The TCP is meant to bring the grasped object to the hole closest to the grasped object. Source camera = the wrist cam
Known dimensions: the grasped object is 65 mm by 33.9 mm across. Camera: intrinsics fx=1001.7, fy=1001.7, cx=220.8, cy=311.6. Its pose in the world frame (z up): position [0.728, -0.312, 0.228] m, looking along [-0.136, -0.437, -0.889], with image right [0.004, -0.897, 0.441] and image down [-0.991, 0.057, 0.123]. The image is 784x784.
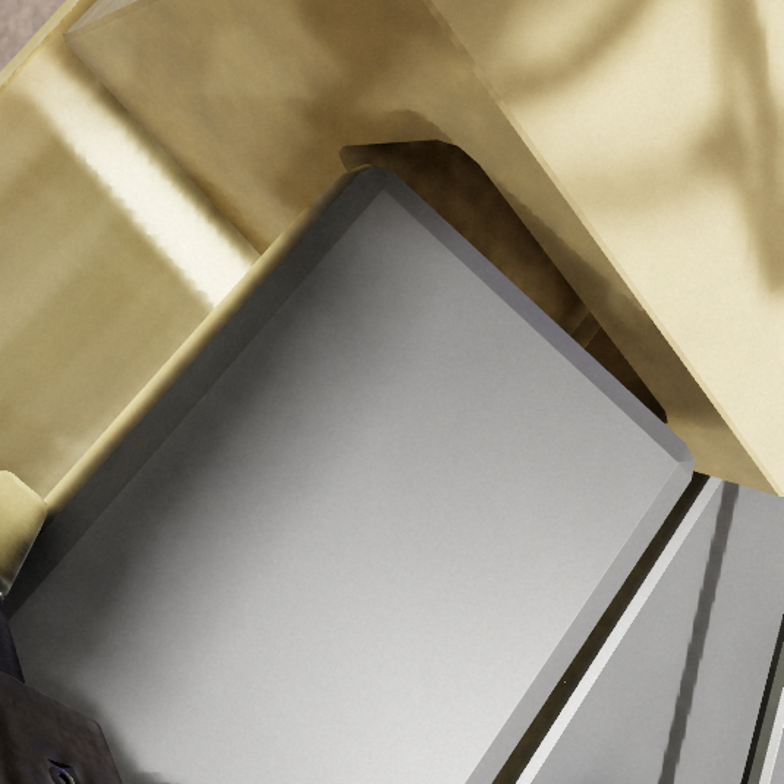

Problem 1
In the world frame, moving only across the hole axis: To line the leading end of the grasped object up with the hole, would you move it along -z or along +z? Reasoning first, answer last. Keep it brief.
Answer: Move right ≈ -2.4 mm, along [-0.57, -0.57, 0.60]
Move farther from the camera ≈ 12.4 mm, along [-0.42, -0.42, -0.80]
z: -2.4 × 0.6 + 12.4 × -0.8 = -11.4 mm
Answer: -z

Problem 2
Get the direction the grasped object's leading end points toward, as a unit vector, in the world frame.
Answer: [0.67, -0.74, -0.06]

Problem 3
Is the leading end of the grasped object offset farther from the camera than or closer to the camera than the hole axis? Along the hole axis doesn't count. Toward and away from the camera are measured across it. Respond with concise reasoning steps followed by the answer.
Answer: Leading end at x=492, y=321, hole at x=500, y=286
Gap along the axis ≈ 10.7 mm
Pushed straight in, it lands at x=532, y=269
Its miss has a component of 32.2 px closer to the camera
Scale that way ≈ 2.59 px/mm
Offset = 32.2 / 2.59 = 12.4 mm
Answer: closer

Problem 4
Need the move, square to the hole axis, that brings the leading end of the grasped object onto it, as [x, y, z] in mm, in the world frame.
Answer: [-3.9, -3.9, -11.4]

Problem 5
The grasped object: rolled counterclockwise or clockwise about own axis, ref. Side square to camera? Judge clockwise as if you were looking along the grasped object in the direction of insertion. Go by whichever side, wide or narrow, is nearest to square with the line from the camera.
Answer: clockwise

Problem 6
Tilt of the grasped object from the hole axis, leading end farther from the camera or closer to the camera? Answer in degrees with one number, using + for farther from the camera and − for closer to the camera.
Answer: +4

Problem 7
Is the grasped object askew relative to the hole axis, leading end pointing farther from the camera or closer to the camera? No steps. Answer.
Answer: farther

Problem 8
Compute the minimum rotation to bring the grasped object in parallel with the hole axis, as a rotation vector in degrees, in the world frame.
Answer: [-2, -2, 3]

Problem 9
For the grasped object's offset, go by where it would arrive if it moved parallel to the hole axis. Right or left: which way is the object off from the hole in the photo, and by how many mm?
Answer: Right, 2.4 mm

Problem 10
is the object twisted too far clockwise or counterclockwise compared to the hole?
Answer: counterclockwise
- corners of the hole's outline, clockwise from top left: x=327, y=147, x=459, y=138, x=679, y=430, x=530, y=391
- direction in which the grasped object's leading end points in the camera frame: [0.64, -0.72, 0.29]
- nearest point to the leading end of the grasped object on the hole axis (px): x=463, y=334
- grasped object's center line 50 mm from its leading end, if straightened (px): x=288, y=584
